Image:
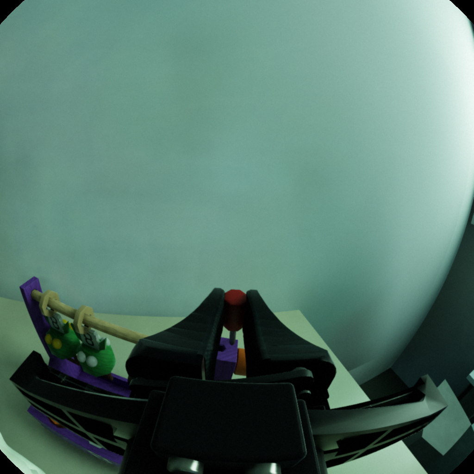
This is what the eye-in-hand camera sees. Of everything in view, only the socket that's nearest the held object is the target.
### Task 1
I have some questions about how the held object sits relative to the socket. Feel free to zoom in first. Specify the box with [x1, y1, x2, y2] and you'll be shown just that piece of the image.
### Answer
[190, 290, 290, 390]
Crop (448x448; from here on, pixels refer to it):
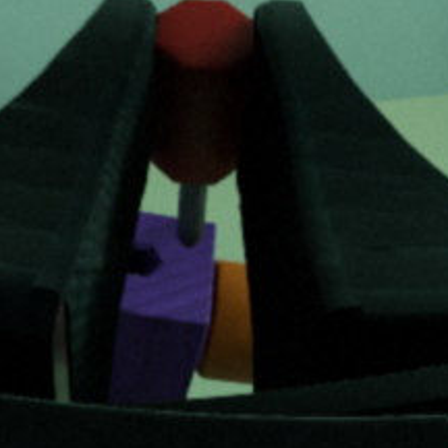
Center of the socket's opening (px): (136, 258)
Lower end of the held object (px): (189, 243)
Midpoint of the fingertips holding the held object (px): (202, 59)
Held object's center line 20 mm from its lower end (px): (194, 168)
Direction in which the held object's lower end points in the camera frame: [-0.05, 0.87, 0.49]
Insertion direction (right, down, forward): [-0.18, 0.93, 0.33]
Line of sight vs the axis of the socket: 41 deg
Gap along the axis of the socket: 4 mm
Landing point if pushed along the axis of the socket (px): (185, 257)
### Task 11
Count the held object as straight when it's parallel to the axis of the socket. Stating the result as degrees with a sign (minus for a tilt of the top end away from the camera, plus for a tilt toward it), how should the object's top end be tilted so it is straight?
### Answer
-10°
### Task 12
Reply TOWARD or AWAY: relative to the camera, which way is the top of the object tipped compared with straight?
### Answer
TOWARD
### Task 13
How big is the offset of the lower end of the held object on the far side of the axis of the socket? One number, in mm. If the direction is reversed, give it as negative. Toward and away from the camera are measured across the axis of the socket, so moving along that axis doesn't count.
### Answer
2
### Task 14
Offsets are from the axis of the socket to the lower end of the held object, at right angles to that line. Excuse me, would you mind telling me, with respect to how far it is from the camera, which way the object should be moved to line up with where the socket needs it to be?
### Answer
Nearer the camera
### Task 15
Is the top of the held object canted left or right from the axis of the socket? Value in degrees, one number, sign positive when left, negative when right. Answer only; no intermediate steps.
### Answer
6
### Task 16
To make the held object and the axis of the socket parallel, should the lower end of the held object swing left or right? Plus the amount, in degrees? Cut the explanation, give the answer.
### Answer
6 deg left
